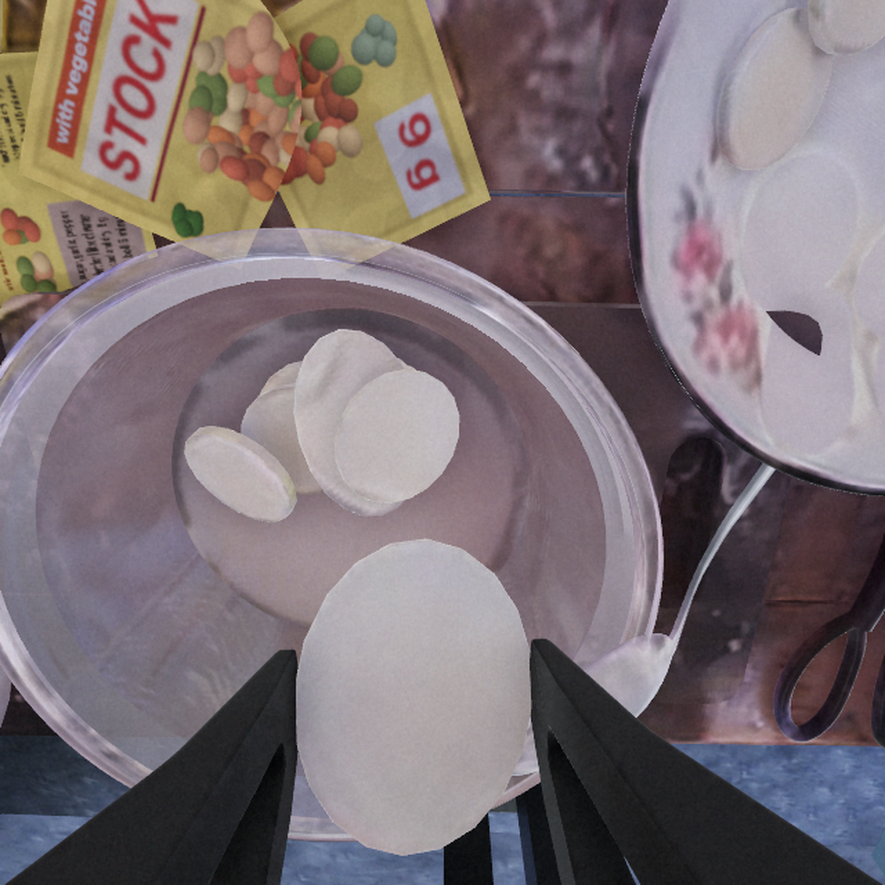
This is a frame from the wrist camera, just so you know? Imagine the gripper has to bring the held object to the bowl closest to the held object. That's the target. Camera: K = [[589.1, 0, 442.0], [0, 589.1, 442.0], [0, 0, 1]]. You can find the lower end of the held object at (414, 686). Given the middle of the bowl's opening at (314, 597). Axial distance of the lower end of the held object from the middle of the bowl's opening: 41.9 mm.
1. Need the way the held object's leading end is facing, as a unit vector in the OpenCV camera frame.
[-0.12, 0.09, 0.99]
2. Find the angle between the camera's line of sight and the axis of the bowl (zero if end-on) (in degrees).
37°
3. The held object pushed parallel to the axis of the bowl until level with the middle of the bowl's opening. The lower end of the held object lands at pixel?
(422, 563)
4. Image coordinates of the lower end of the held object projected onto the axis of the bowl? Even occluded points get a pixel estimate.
(269, 728)
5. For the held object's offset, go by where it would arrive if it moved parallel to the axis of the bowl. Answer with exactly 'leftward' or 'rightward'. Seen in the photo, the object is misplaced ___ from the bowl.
rightward
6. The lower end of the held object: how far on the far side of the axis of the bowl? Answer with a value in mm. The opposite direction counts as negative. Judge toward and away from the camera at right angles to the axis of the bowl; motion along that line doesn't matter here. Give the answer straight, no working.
-16
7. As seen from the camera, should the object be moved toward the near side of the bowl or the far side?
far
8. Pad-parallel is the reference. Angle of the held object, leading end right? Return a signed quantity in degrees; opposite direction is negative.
-4
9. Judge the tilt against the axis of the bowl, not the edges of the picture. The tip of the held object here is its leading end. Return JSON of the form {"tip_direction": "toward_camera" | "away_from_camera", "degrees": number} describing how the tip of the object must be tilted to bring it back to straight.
{"tip_direction": "toward_camera", "degrees": 27}
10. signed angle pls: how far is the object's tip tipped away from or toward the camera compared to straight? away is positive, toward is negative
+27°
